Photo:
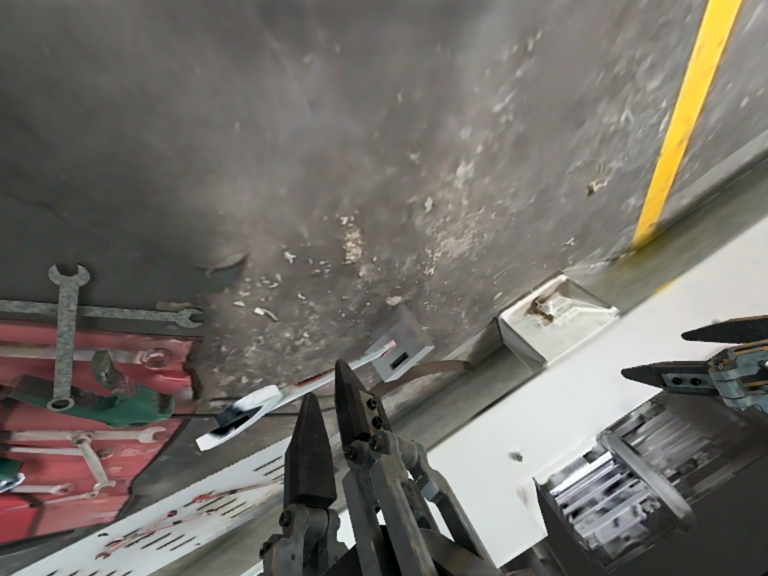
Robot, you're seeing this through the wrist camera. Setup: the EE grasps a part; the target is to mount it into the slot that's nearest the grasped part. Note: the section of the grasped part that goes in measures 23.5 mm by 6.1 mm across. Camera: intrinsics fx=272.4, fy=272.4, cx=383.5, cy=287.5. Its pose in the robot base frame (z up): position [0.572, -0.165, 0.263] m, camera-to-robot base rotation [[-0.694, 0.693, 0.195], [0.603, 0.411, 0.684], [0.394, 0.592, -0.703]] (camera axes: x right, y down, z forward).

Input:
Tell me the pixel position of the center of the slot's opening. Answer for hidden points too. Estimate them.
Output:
(399, 361)

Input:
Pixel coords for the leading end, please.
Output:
(389, 347)

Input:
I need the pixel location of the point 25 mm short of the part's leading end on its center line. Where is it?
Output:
(382, 351)

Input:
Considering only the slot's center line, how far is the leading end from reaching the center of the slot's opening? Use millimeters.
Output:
Can't tell exactly from this far: probably 18 to 53 mm. A closer look would help.

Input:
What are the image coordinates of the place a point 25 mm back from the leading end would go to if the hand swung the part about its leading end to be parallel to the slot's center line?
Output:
(379, 348)

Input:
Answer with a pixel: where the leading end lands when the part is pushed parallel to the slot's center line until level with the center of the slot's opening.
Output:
(401, 347)

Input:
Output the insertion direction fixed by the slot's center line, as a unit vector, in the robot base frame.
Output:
[0.00, 0.94, -0.34]

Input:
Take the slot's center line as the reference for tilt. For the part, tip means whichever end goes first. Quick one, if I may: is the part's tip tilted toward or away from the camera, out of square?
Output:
Away

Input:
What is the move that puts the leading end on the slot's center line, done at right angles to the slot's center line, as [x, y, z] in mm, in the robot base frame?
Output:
[12.6, 3.4, 9.4]

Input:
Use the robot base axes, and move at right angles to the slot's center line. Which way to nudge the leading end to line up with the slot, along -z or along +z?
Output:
+z

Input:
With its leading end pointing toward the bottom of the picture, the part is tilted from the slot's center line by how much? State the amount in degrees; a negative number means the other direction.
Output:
-8

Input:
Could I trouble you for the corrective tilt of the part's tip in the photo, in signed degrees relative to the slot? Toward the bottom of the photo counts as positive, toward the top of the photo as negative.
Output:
+8°
